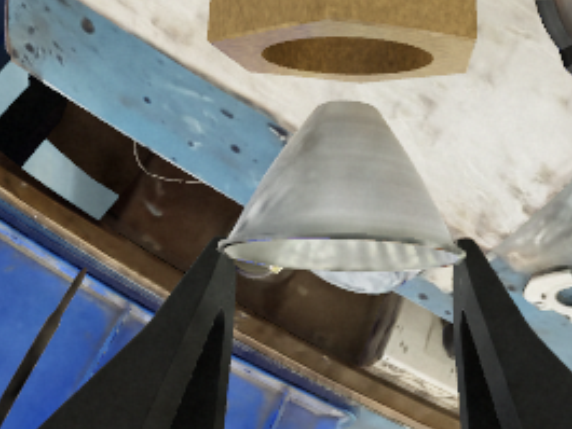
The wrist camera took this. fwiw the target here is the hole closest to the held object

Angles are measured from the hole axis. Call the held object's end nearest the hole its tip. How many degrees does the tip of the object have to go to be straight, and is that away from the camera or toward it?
12.5°, toward the camera
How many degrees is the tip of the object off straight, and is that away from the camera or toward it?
12.5°, away from the camera
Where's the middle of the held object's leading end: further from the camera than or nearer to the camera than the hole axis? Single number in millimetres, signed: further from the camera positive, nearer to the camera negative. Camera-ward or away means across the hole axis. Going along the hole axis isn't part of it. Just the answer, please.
-1.6
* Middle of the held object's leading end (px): [346, 111]
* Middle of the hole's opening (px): [347, 58]
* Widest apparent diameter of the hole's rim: 171 px
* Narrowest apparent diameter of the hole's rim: 38 px
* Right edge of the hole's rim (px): [433, 61]
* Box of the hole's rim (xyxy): [261, 36, 433, 74]
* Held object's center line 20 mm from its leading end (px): [343, 204]
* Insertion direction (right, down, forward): [0.03, -1.00, 0.05]
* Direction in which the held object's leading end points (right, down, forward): [0.03, -0.96, 0.27]
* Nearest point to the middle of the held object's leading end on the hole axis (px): [345, 112]
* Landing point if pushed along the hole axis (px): [348, 56]
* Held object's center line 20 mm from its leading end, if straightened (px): [344, 206]
